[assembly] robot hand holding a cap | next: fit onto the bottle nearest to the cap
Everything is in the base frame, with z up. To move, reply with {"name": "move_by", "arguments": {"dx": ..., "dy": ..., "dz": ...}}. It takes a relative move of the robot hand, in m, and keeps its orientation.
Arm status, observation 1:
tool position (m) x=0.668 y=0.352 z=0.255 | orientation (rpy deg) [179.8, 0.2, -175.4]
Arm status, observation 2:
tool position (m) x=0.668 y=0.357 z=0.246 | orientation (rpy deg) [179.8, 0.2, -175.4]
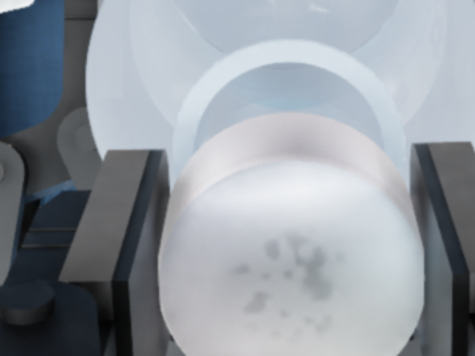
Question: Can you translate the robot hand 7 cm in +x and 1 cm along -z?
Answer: {"name": "move_by", "arguments": {"dx": 0.070, "dy": 0.000, "dz": -0.010}}

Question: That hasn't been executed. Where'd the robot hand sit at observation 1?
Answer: x=0.668 y=0.352 z=0.255
